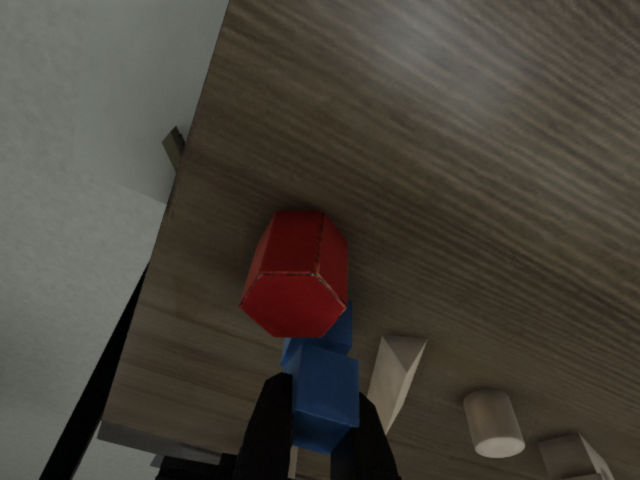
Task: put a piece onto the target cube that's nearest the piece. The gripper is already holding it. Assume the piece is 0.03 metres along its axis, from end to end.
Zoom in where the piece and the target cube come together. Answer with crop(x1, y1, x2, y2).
crop(230, 270, 410, 450)
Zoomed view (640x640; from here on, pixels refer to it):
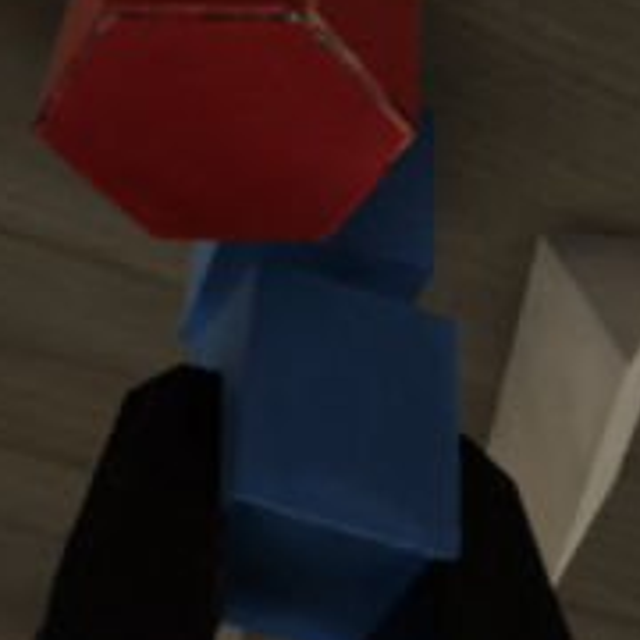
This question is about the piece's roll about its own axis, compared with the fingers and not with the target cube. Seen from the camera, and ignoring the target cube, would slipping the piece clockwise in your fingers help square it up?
No
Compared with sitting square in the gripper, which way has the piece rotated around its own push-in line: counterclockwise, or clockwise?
It has rotated clockwise, by 8 degrees.
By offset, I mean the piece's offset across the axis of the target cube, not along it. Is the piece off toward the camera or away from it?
toward
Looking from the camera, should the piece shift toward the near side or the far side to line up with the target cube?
Far side
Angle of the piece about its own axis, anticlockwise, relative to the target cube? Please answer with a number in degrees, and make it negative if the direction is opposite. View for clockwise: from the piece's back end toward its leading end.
-8
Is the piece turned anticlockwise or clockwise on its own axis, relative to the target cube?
Clockwise
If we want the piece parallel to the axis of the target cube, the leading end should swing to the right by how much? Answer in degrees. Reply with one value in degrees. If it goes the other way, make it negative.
0
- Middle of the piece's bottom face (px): (314, 344)
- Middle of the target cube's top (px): (301, 306)
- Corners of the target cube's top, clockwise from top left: (226, 219), (437, 269), (368, 384), (176, 341)
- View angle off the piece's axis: 57°
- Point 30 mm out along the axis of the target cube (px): (282, 521)
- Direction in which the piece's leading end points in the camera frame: [0.07, -0.62, 0.78]
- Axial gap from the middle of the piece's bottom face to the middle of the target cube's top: 1.1 cm
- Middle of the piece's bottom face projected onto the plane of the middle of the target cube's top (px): (320, 269)
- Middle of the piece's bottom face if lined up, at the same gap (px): (295, 381)
